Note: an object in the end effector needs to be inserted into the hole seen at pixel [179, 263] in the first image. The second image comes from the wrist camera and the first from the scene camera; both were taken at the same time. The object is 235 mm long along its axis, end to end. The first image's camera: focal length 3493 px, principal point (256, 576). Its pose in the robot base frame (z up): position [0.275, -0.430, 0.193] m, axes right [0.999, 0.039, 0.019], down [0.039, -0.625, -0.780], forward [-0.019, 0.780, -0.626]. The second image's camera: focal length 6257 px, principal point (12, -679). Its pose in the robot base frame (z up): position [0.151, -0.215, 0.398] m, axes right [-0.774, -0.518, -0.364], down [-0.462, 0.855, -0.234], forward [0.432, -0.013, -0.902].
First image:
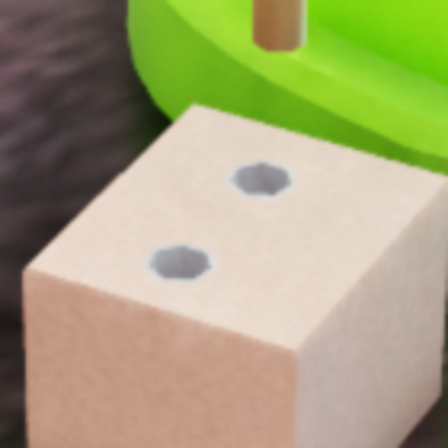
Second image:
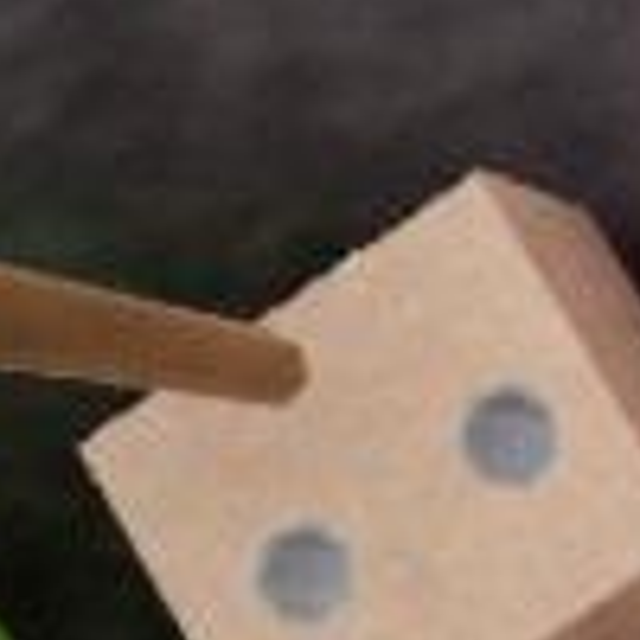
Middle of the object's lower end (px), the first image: (278, 40)
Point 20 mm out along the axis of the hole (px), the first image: (181, 62)
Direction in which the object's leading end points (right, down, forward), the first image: [-0.02, 0.79, 0.61]
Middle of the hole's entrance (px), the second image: (508, 436)
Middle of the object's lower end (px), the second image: (272, 370)
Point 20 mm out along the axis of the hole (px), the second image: (408, 411)
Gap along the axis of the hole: 21.1 mm
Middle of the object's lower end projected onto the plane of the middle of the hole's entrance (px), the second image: (383, 398)
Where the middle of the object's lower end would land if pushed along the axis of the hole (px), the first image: (273, 251)

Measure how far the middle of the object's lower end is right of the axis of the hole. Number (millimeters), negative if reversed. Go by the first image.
8.1

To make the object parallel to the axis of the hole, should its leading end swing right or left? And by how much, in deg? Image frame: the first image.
0 degrees

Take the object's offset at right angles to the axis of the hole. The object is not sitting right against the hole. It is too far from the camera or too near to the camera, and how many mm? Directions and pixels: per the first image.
Too far from the camera, by 2.0 mm.

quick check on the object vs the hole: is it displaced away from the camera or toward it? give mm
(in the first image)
away from the camera, 2.0 mm
